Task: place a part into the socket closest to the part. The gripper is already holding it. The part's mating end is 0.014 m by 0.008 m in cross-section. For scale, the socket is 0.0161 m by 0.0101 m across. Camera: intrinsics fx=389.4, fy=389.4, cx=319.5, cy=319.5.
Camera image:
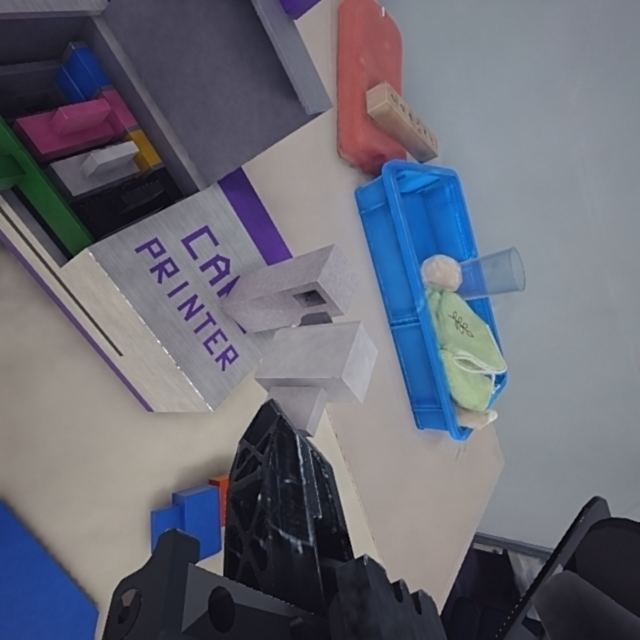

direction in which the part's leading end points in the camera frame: [0.32, -0.75, 0.57]

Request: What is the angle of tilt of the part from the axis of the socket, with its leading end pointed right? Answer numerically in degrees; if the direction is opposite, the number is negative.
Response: -1
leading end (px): (319, 315)
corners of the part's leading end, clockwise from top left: (305, 312), (327, 309), (333, 319), (312, 321)
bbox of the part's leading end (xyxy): [305, 309, 333, 321]

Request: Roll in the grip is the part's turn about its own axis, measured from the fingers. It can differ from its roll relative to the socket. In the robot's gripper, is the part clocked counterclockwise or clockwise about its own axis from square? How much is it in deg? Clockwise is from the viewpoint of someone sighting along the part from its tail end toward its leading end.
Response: 5° clockwise
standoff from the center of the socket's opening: 9.9 mm
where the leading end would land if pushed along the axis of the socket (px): (326, 300)

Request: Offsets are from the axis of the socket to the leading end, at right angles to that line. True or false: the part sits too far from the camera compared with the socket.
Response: False

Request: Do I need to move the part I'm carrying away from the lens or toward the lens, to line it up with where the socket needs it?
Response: I need to move it away from the lens.

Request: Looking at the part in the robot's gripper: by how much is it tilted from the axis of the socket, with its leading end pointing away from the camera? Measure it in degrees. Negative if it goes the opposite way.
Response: +1

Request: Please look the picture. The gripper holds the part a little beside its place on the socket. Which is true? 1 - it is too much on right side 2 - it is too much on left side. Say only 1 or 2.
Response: 1
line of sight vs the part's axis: 54°
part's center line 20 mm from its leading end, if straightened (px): (304, 349)
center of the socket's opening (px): (309, 299)
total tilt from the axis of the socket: 1°
